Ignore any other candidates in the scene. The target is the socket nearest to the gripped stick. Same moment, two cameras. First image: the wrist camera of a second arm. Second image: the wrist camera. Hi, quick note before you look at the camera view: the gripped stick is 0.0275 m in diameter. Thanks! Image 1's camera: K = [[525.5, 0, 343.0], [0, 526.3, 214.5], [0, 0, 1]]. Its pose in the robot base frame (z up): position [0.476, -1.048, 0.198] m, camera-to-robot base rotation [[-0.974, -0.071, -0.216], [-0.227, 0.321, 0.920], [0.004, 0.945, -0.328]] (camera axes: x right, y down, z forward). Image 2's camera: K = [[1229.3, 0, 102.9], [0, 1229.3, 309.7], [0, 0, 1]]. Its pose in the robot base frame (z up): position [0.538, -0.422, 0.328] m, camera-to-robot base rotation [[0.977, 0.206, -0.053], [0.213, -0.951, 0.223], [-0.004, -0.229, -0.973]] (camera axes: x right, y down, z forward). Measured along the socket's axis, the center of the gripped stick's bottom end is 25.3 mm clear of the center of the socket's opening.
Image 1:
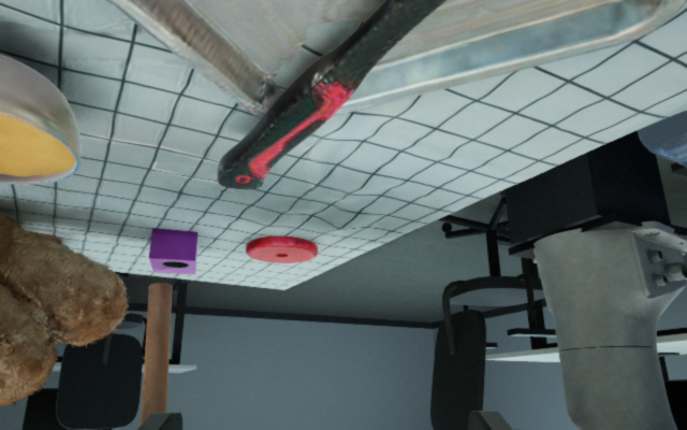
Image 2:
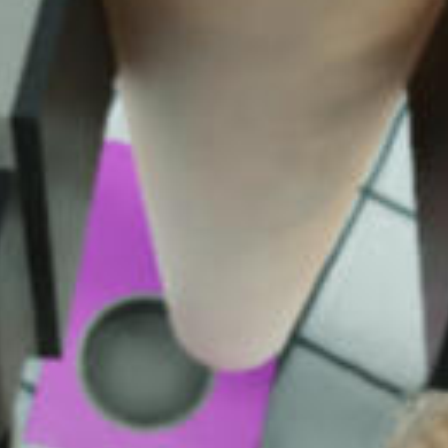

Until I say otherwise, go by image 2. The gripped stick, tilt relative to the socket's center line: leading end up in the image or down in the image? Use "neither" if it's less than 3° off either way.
Up
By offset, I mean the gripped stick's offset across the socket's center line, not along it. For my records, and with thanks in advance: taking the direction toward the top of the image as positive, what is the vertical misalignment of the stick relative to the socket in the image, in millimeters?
+6.9 mm
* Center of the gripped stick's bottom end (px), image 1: [160, 285]
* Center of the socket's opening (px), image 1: [175, 264]
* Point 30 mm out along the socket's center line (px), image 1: [173, 288]
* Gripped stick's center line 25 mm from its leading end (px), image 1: [159, 304]
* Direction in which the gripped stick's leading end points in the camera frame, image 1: [-0.09, -0.91, 0.40]
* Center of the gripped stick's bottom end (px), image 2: [232, 309]
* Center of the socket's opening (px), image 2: [146, 361]
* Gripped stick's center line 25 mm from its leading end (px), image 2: [234, 290]
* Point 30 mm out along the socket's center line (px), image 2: [150, 335]
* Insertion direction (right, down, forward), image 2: [0.00, 0.23, 0.97]
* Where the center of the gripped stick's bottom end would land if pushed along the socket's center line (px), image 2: [221, 333]
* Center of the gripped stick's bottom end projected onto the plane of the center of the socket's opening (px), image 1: [162, 266]
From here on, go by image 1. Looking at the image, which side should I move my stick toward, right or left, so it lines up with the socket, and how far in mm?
Right, 15.3 mm
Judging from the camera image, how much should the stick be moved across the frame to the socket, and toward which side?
15.3 mm toward the right
